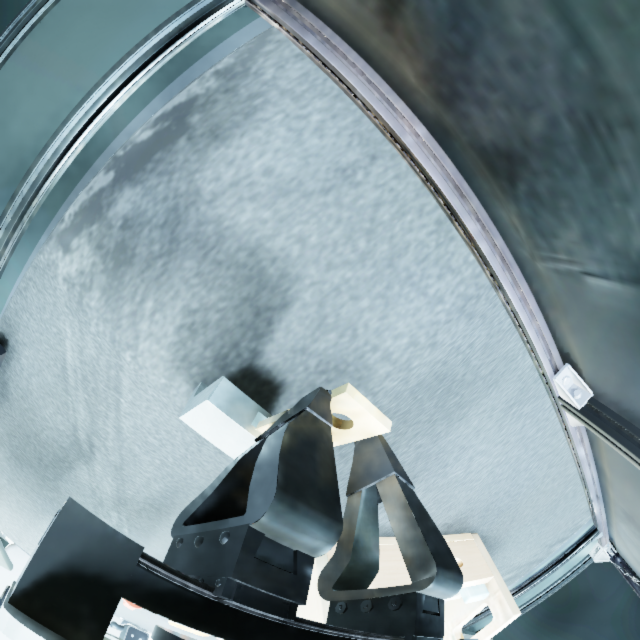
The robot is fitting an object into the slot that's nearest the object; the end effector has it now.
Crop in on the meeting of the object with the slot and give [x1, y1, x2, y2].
[160, 350, 370, 560]
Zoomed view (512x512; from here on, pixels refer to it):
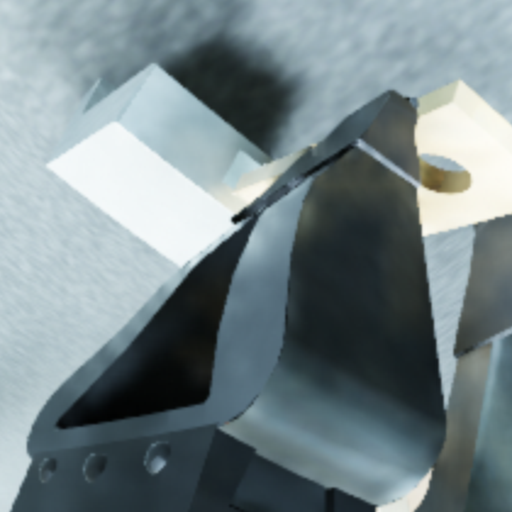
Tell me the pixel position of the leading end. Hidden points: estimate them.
(283, 217)
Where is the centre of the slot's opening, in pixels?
(285, 206)
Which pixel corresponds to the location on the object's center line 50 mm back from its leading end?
(430, 171)
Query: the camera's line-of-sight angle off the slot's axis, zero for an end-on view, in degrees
35 deg
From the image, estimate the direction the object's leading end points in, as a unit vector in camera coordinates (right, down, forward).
[-0.65, 0.43, 0.63]
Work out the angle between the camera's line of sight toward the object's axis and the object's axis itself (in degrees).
35 deg
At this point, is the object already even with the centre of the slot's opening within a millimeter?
Yes
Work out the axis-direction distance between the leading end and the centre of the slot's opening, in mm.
0.3 mm
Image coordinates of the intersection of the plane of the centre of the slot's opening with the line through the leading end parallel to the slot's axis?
(282, 217)
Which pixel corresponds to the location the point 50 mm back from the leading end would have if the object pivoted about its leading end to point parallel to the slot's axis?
(429, 171)
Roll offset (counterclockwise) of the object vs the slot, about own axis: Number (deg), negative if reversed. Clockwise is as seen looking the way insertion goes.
1
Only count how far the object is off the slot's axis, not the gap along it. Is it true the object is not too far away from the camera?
Yes
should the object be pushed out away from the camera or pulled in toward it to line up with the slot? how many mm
pushed out away from the camera, 1.8 mm
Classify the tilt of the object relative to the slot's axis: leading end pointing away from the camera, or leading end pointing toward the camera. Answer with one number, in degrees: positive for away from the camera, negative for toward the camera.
0
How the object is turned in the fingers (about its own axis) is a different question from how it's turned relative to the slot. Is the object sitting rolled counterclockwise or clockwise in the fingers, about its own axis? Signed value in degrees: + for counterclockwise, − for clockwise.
1
